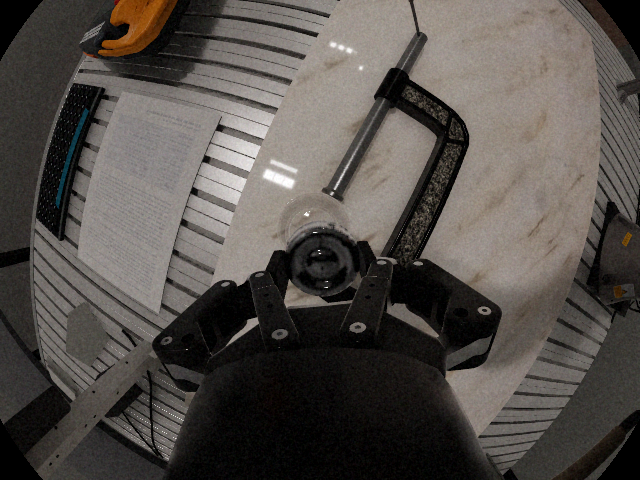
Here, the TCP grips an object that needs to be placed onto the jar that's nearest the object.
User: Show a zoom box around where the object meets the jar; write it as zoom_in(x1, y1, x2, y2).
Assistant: zoom_in(240, 180, 380, 320)
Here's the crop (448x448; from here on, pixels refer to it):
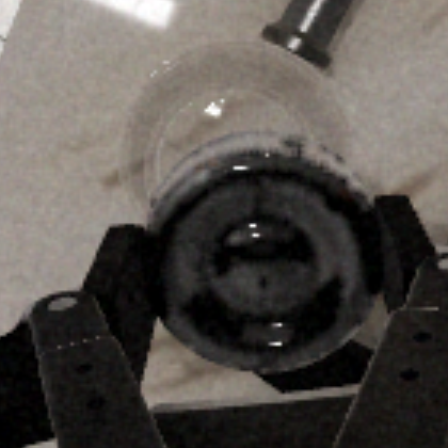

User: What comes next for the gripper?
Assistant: Tilt the object's rear end 11 deg up in the image, pivoting on its leading end. Shift the object 7.7 mm left and 12.0 mm up in the image. Then slide it straight on.
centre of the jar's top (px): [232, 171]
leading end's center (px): [263, 244]
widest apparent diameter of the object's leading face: 237 px
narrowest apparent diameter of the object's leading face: 218 px
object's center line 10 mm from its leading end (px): [262, 262]
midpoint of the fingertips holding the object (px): [262, 245]
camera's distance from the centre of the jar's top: 21.8 cm

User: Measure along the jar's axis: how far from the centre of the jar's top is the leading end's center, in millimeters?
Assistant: Can't tell exactly when looking along the axis: roughly 22 to 45 mm. A look from the side would settle it.
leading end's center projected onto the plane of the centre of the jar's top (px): [260, 215]
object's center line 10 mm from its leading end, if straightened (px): [263, 253]
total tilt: 11 deg
